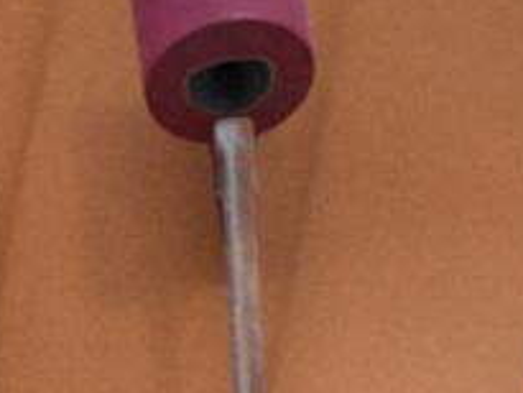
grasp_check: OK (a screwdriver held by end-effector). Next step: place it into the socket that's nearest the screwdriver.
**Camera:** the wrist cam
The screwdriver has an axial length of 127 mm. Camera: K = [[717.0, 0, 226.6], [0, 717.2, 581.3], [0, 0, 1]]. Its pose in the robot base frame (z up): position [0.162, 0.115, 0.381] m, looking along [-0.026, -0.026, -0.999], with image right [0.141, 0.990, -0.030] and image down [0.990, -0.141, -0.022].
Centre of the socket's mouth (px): (229, 88)
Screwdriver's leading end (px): (233, 122)
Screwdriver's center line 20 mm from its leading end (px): (242, 272)
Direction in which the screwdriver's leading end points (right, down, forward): [-0.06, -1.00, 0.02]

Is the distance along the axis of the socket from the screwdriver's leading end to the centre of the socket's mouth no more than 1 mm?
Yes
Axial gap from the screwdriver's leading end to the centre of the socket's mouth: 0.7 mm
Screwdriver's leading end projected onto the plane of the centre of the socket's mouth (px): (232, 116)
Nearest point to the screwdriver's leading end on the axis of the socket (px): (230, 94)

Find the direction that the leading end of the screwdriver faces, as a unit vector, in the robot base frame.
[-1.00, 0.08, 0.01]

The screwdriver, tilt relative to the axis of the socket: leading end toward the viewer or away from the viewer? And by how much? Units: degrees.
0°

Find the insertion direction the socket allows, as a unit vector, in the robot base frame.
[-1.00, 0.00, 0.00]

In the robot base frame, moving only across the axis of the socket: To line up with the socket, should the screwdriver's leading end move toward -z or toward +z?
+z

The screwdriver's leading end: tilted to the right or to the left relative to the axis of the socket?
Right

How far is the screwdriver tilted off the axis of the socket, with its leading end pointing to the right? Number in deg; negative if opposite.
5

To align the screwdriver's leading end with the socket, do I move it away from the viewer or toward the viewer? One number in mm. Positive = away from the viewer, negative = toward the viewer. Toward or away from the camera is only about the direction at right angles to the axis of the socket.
-5.3
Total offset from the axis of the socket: 5.3 mm
